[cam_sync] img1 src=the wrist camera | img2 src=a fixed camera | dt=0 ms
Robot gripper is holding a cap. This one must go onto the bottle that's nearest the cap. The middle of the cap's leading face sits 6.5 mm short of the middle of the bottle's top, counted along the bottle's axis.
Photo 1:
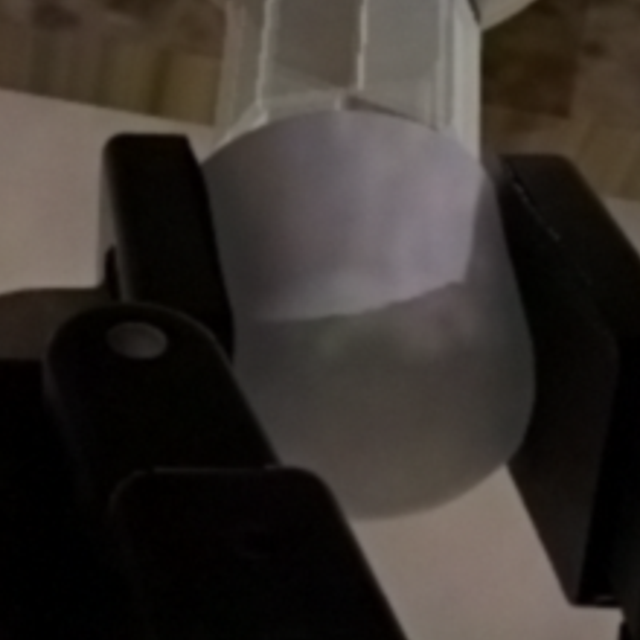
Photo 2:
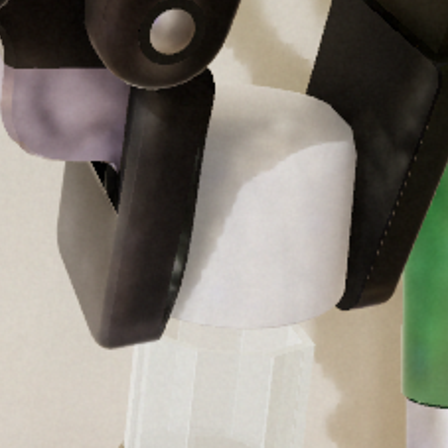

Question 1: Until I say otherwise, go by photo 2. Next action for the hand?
Swing the cap's rear end 2 degrees right and 13 degrees farther from the camera, pivoting on its leading end. Then push it straight on.
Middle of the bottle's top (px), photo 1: (342, 169)
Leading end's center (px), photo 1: (331, 231)
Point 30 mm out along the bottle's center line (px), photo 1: (321, 468)
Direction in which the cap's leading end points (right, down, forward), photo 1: [0.05, -0.62, 0.79]
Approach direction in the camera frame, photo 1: [0.20, -0.74, 0.65]
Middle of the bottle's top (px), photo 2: (223, 327)
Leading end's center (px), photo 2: (230, 276)
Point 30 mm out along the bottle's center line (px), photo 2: (250, 93)
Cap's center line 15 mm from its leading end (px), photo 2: (238, 165)
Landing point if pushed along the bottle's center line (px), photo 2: (225, 326)
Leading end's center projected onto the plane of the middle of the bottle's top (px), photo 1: (336, 172)
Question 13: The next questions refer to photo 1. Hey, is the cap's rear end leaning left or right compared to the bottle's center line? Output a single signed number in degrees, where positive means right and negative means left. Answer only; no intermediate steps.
10
